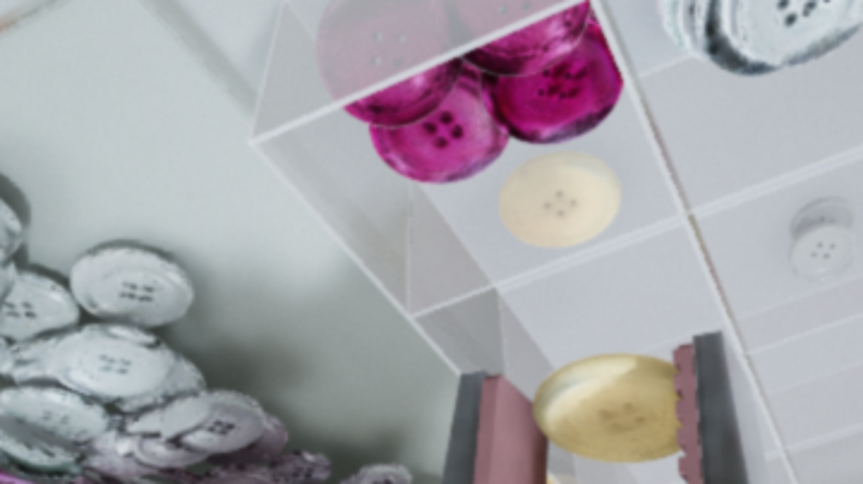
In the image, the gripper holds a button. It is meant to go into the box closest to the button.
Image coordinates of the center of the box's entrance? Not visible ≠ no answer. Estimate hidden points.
[586, 337]

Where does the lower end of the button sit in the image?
[621, 403]

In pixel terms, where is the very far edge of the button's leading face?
[629, 448]

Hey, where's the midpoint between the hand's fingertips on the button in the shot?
[605, 392]

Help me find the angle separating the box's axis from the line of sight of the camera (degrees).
52.0°

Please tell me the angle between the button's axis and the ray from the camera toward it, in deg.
56.3°

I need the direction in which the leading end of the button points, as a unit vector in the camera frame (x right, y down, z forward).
[0.05, -0.71, 0.70]

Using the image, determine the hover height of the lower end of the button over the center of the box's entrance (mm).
27.6 mm

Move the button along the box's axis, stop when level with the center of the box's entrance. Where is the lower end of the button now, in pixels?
[596, 283]

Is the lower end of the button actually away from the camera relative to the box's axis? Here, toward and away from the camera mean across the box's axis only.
No

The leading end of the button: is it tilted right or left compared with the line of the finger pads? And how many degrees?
Can't tell exactly from this view: probably between 25.0° left and 6.0° right. A closer look or another angle would help.

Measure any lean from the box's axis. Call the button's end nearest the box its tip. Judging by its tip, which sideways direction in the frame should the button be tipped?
Left

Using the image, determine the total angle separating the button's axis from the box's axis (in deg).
10.1°
